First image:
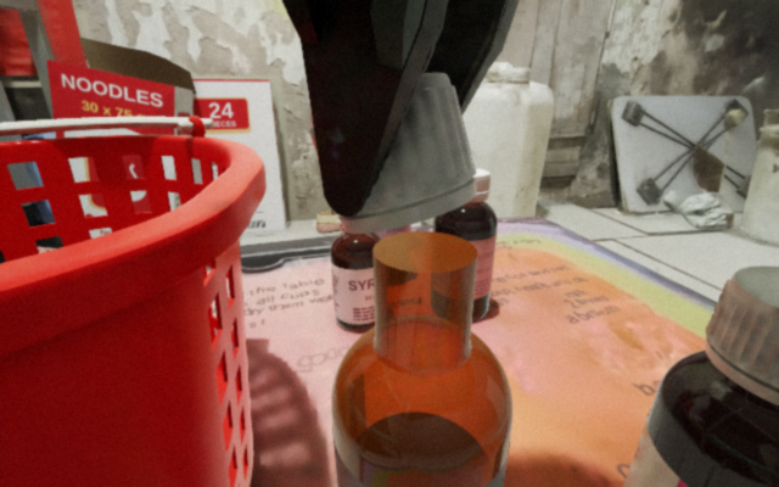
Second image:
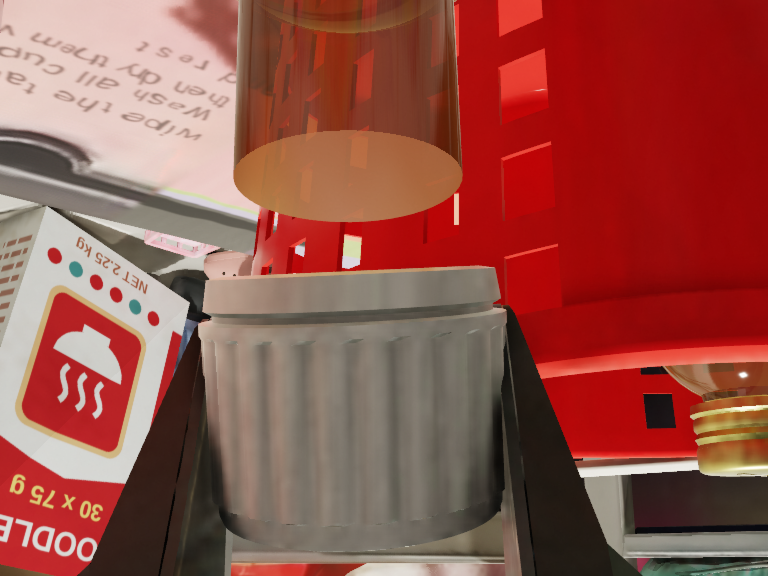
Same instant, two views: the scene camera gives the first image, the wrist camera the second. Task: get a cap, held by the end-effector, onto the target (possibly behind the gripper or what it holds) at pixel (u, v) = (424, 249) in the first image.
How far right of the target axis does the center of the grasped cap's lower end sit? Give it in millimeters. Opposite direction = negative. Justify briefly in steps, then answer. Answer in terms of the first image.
Leading end at [409, 211], target at [424, 249]
Gap along the axis ≈ 8.6 mm
Pushed straight on, it lands at [409, 246]
Its miss has a component of 15.6 px left
Scale that way ≈ 4.28 px/mm
Offset = 15.6 / 4.28 = 3.6 mm
So: -3.6
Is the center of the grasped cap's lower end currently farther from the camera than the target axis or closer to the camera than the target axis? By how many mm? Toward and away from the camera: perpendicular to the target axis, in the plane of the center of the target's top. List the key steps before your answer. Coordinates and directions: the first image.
The first image: leading end at [409, 211], target at [424, 249]
The second image: leading end at [351, 271], target at [348, 182]
Let g be the gap along the axis, d the offset away from the first image's camera, and s the offset to the right in the first image
s ≈ -3.6 mm
In the first image it looks 8.5 mm out along the axis: 0.92 g + 0.4 d + 0.01 s = 8.5
In the second image it looks 0.2 mm across the axis (right is positive): -0.88 d - 0.47 s = 0.2
Solving: g = 8.5 mm, d = 1.7 mm
So: 1.7 mm farther
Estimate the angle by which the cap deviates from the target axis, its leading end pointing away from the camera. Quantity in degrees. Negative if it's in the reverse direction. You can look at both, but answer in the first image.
-7
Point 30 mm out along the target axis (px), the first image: [428, 112]
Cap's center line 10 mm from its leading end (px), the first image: [397, 168]
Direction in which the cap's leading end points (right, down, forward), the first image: [0.28, 0.93, 0.24]
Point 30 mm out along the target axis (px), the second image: [351, 472]
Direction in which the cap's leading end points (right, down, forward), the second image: [-0.04, -1.00, -0.02]
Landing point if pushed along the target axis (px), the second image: [350, 196]
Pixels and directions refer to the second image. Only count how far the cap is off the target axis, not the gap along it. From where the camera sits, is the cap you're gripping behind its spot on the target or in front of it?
Behind
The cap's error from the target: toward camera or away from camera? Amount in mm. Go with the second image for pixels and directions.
Away from camera, 4.0 mm.
